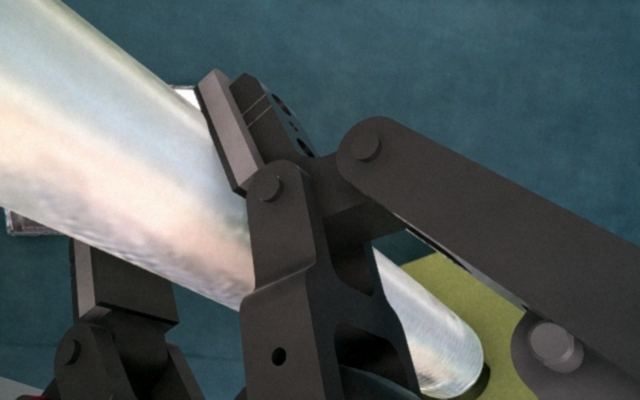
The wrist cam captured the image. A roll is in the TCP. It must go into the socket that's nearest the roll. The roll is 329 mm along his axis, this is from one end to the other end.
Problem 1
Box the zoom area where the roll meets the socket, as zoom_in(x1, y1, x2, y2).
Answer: zoom_in(370, 250, 520, 400)
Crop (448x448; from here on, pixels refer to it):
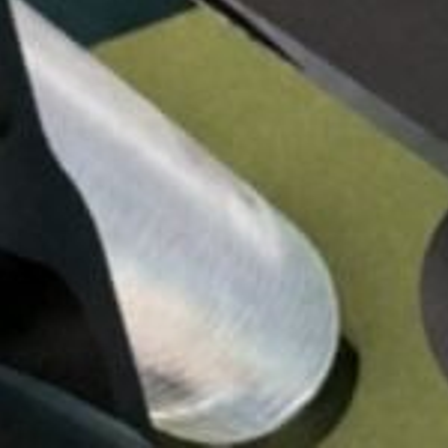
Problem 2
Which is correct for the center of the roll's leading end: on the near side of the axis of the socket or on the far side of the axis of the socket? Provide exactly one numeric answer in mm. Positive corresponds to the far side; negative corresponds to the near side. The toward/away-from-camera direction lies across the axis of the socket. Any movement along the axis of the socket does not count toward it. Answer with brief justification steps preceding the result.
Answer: Leading end at (226, 323), socket at (228, 348)
Gap along the axis ≈ 5.8 mm
Pushed straight in, it lands at (232, 337)
Its miss has a component of 8.8 px to the far side
Scale that way ≈ 6.62 px/mm
Offset = 8.8 / 6.62 = 1.3 mm
Final answer: 1.3
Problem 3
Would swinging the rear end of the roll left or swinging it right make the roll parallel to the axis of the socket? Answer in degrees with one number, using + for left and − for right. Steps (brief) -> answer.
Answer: Leading end at (226, 323)
20 mm back along its center line: (169, 288)
If it were straight, that would be at (202, 269)
The difference has a component of 37.8 px left
At about 7.22 px/mm, that's 37.8 / 7.22 = 5.2 mm
Its rear end leans asin(5.2 / 20) = 15° that way, so its leading end points right
Final answer: -15
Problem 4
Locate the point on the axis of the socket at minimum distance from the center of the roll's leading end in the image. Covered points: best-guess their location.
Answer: (221, 334)
